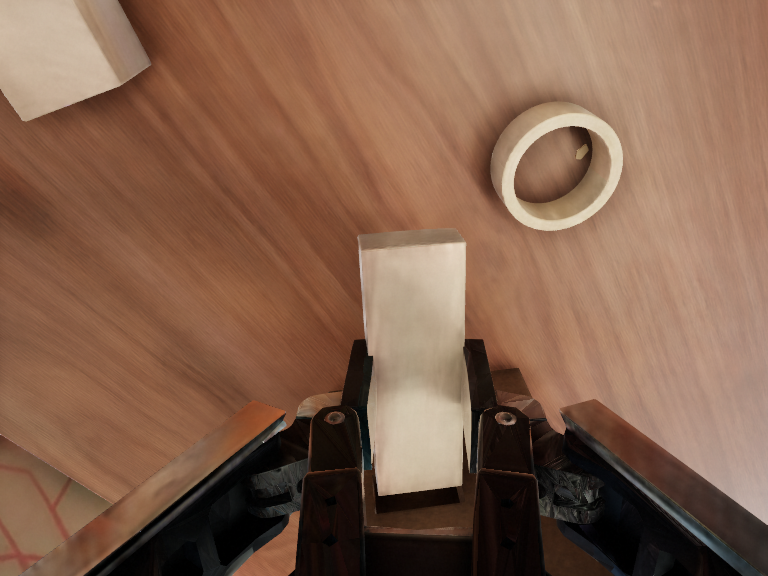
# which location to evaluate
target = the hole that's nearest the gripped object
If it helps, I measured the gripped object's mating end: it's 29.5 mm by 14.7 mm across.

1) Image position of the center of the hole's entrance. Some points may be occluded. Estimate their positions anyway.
(417, 486)
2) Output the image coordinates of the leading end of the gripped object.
(417, 476)
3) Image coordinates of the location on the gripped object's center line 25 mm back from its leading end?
(415, 419)
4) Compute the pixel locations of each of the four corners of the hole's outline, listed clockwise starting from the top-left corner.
(371, 472), (455, 461), (465, 501), (375, 514)
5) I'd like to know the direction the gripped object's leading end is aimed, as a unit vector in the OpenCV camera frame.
[0.06, 0.91, 0.42]
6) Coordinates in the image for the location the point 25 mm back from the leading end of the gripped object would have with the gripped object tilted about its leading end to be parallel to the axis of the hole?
(413, 428)
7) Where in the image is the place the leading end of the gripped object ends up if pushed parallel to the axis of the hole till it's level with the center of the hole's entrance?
(418, 487)
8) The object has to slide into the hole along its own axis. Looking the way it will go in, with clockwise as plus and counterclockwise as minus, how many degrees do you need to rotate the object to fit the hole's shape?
+2°
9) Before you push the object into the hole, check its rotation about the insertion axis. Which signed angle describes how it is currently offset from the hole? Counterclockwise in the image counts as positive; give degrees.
+2°
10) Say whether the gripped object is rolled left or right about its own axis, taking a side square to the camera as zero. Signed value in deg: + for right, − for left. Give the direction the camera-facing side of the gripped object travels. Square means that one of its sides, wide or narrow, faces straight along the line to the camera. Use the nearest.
8
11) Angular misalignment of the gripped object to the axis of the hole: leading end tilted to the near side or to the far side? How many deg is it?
9° to the near side
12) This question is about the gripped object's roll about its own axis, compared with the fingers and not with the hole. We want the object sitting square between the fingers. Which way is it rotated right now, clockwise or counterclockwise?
Right now it's rotated counterclockwise, by 10°.
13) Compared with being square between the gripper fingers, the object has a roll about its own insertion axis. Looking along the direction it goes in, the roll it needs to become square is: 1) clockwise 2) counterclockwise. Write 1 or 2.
1
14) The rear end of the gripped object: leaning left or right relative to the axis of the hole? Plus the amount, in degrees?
1° right
